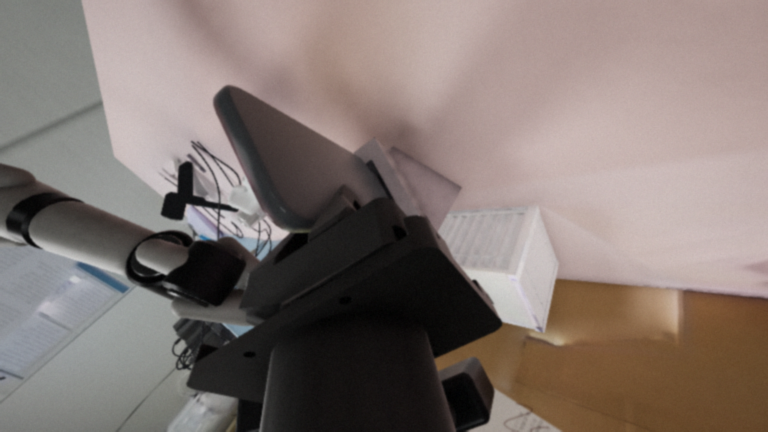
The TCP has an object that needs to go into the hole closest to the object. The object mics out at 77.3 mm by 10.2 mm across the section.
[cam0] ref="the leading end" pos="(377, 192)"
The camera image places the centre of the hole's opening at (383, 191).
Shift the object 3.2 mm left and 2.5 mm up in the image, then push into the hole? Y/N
No. That move goes the wrong way. Tilt the object's tail end 4° left and 10° up in the image, pivoting on its leading end. Move the object 3.2 mm right and 2.5 mm up in the image. Then slide it straight in.
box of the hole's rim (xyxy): [362, 159, 405, 227]
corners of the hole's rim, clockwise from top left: (362, 165), (371, 159), (405, 221), (395, 227)
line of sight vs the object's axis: 21°
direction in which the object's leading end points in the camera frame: [0.32, 0.03, 0.95]
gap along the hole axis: 6.2 mm
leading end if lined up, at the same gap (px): (380, 190)
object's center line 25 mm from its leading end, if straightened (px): (366, 185)
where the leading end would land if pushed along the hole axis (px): (380, 194)
